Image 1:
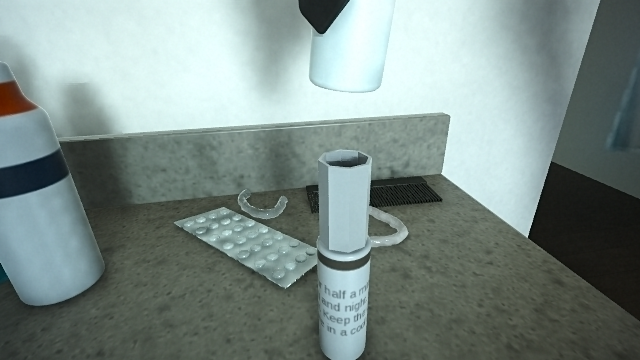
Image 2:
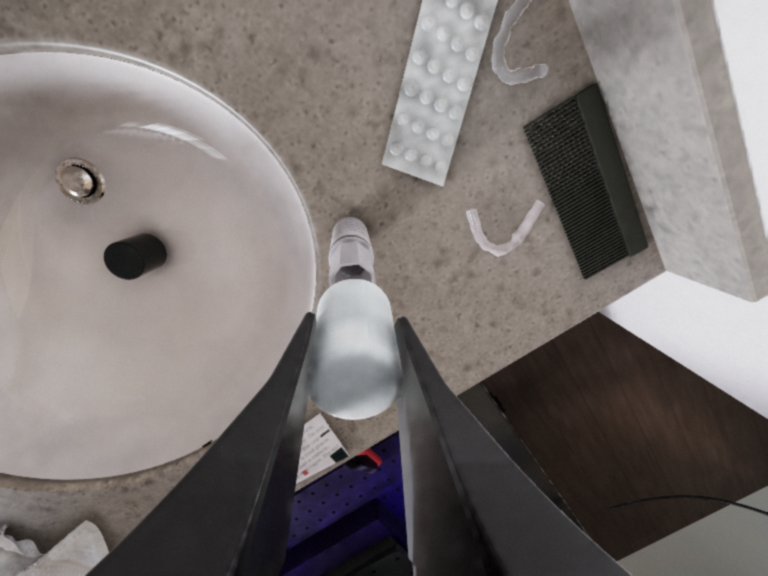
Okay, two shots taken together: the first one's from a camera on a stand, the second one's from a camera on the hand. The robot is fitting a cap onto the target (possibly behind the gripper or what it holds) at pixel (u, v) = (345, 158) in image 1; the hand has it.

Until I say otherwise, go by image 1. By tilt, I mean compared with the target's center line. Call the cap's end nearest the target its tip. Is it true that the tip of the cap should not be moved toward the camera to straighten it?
No
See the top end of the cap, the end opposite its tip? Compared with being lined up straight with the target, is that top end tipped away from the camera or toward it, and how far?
Toward the camera, 3 degrees.
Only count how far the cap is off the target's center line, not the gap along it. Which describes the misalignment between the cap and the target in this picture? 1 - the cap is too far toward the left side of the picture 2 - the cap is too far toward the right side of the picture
1
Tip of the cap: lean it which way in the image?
Right
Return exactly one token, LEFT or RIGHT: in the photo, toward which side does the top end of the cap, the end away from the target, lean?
RIGHT
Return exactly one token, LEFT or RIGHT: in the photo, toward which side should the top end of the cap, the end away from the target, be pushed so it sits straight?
LEFT
